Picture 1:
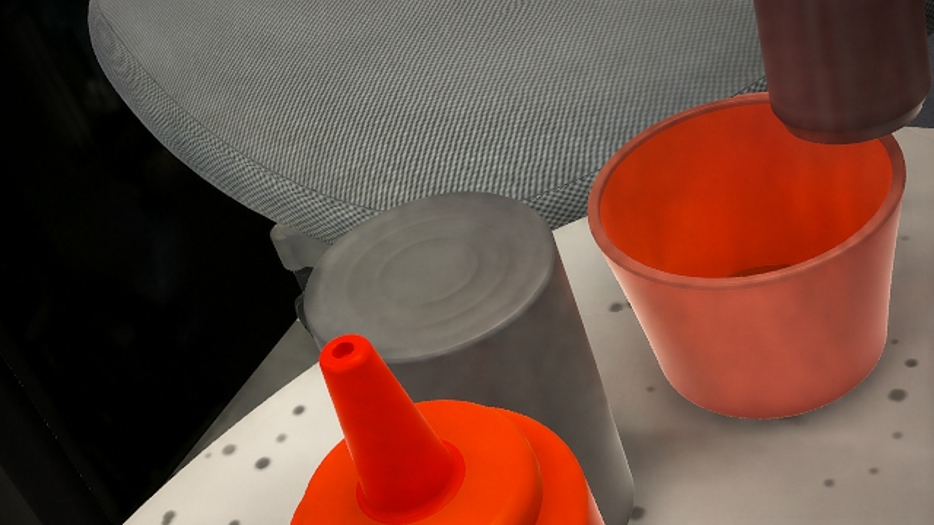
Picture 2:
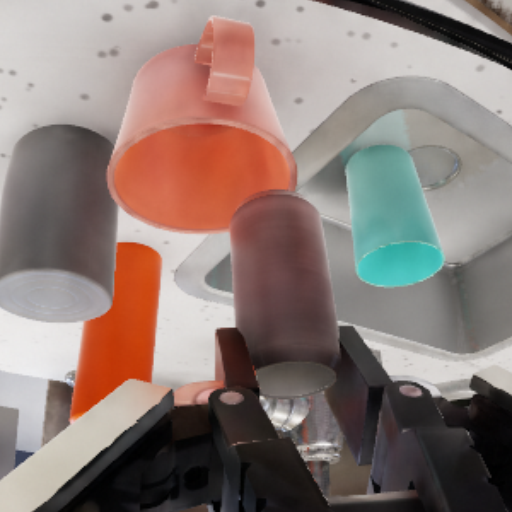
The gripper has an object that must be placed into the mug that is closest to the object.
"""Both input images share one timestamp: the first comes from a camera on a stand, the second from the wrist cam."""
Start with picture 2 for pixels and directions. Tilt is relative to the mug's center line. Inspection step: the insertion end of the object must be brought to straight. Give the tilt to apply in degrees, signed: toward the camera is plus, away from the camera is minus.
5°

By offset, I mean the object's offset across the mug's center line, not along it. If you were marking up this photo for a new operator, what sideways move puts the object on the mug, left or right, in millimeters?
Left, 21 mm

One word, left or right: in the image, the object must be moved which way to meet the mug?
left
